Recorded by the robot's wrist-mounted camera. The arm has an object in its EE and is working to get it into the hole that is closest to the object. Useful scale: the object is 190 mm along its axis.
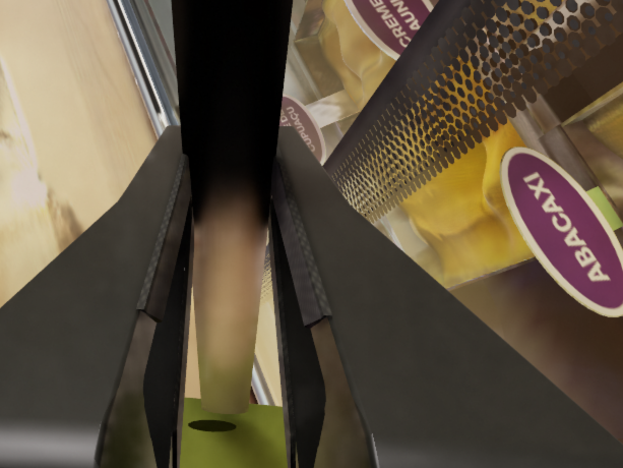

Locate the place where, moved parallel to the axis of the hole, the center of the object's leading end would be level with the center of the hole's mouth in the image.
(224, 412)
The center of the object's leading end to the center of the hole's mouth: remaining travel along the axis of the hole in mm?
Hard to tell when looking along the axis: roughly 0 to 11 mm. A look from the side would help.
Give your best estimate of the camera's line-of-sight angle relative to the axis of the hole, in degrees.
8 degrees
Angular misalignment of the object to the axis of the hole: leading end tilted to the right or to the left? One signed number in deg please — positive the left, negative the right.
1
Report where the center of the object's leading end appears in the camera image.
(224, 409)
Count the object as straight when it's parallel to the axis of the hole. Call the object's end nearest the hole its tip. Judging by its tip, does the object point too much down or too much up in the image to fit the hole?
down
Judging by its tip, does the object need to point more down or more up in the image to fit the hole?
up
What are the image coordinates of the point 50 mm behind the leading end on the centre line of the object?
(225, 357)
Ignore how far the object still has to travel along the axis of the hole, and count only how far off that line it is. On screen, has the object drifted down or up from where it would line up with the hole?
Up
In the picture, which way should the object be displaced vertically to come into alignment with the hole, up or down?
Down
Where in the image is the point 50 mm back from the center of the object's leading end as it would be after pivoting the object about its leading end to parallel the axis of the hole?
(224, 376)
